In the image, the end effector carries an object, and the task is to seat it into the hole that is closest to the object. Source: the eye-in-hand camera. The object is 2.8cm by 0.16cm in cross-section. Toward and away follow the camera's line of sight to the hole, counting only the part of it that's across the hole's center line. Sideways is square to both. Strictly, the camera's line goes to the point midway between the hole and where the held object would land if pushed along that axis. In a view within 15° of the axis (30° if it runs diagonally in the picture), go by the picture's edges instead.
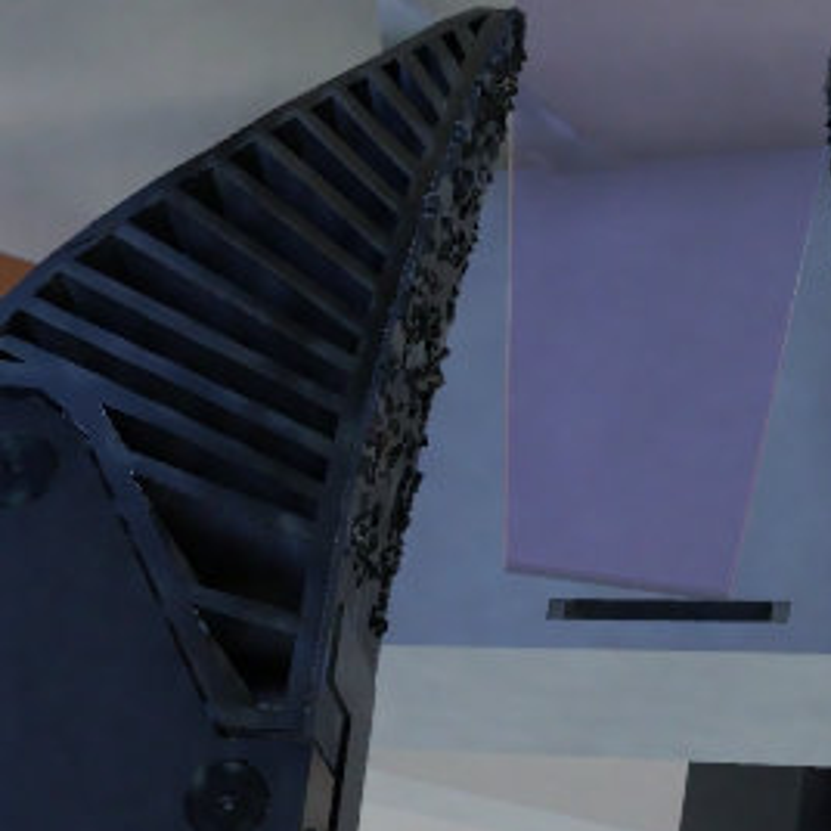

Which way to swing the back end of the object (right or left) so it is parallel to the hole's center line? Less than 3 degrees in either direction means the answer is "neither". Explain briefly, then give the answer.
Leading end at (617, 582)
50 mm back along its center line: (645, 342)
If it were straight, that would be at (437, 393)
The difference has a component of 185.7 px right
At about 9.82 px/mm, that's 185.7 / 9.82 = 18.9 mm
Its back end leans asin(18.9 / 50) = 22° that way, so its leading end points left
So: Left

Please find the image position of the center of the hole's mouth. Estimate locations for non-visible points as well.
(666, 610)

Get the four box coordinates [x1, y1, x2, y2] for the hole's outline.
[562, 599, 773, 621]

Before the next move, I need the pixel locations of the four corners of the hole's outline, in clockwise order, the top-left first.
(566, 599), (773, 602), (770, 621), (562, 618)

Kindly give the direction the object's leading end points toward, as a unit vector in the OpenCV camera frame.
[-0.13, 0.58, 0.81]

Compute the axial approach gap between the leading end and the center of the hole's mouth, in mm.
11.4

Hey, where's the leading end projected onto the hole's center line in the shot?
(634, 576)

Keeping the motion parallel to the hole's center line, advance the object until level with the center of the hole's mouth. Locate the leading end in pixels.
(649, 615)
